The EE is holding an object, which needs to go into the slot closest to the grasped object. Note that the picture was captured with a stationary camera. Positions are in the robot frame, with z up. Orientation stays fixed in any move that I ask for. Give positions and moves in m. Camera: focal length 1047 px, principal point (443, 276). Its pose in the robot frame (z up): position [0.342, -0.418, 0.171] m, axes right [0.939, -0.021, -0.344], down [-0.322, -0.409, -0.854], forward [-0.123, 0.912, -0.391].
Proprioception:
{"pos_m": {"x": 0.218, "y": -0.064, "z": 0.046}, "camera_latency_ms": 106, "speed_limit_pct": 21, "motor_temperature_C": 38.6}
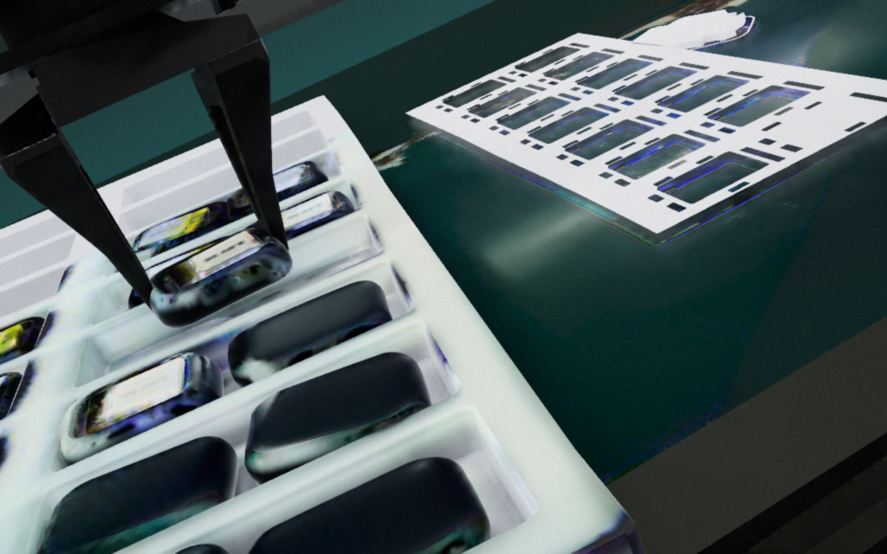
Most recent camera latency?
106 ms

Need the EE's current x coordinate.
0.218
